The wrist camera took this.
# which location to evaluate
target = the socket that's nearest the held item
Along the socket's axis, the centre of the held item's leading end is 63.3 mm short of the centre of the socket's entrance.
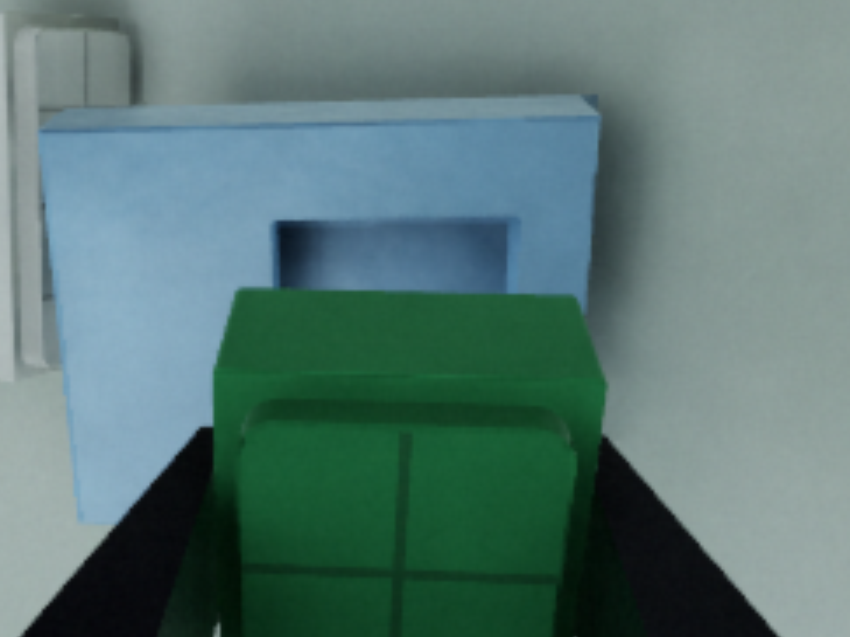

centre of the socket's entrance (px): (393,338)
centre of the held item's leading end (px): (397,444)
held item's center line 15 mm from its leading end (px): (398,520)
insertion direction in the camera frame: [0.07, -0.42, 0.90]
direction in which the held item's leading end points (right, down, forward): [0.09, -0.48, 0.87]
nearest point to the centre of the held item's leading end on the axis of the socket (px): (407,531)
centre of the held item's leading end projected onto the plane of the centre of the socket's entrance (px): (386,274)
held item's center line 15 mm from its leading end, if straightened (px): (401,510)
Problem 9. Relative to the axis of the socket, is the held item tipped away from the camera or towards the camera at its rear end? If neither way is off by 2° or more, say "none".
away
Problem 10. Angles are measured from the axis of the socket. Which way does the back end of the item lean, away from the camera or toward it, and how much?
Away from the camera, 4 degrees.
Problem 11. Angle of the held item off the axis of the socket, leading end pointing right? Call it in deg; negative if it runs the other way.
1
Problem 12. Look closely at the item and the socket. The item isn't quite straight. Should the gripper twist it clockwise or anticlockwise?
anticlockwise
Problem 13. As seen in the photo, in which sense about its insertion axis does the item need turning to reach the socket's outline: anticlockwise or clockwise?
anticlockwise
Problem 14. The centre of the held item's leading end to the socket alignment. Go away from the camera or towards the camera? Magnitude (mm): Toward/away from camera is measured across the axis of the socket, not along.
9.5 mm away
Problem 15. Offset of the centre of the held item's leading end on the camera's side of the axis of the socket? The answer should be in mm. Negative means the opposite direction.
9.5
